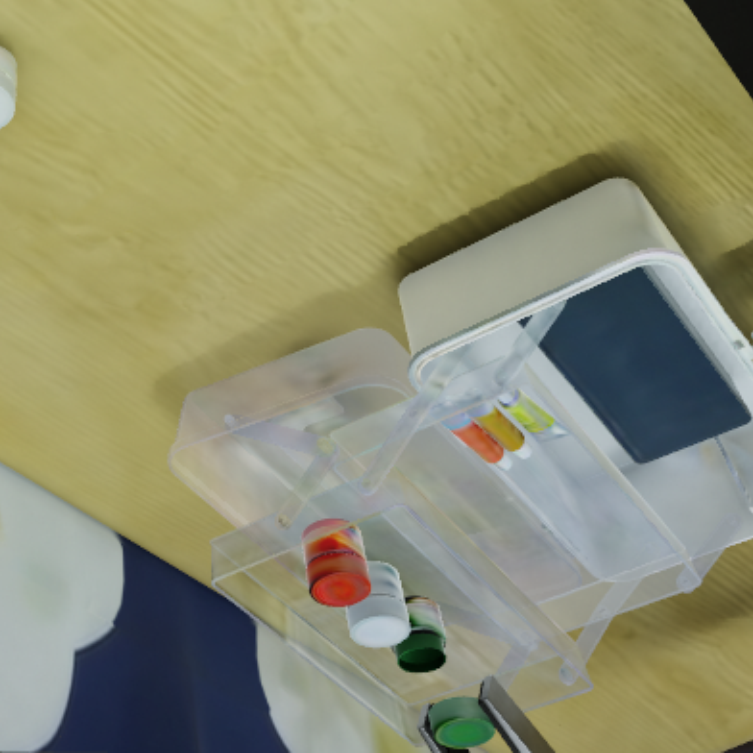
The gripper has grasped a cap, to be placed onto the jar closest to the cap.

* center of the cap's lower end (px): [459, 711]
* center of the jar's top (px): [421, 660]
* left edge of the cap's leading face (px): [428, 715]
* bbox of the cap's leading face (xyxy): [428, 695, 490, 727]
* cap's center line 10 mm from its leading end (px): [463, 730]
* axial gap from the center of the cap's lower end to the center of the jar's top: 29.4 mm
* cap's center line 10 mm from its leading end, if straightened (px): [463, 730]
